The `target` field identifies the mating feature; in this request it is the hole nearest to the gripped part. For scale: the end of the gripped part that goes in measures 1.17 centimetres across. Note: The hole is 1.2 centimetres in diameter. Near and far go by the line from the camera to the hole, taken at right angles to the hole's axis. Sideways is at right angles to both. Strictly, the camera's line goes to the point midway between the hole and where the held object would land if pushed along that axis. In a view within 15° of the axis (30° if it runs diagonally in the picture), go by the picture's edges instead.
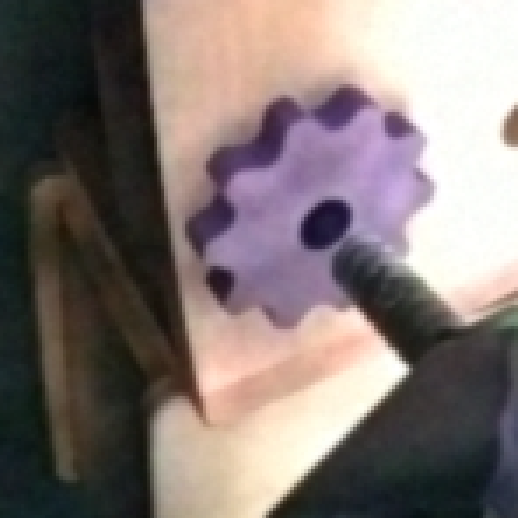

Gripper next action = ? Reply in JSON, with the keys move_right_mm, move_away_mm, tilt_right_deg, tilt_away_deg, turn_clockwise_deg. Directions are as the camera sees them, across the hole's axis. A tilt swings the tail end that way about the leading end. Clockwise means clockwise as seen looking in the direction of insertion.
{"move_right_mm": -0.2, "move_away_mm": 6.7, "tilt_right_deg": 0, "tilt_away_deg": 11, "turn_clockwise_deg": 0}
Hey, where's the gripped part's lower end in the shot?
(356, 255)
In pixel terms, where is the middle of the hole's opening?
(326, 224)
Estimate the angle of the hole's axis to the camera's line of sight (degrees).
47
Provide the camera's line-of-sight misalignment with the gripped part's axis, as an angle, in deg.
39
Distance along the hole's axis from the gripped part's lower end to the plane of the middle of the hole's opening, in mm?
16.7 mm
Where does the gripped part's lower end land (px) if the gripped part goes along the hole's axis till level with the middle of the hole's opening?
(311, 206)
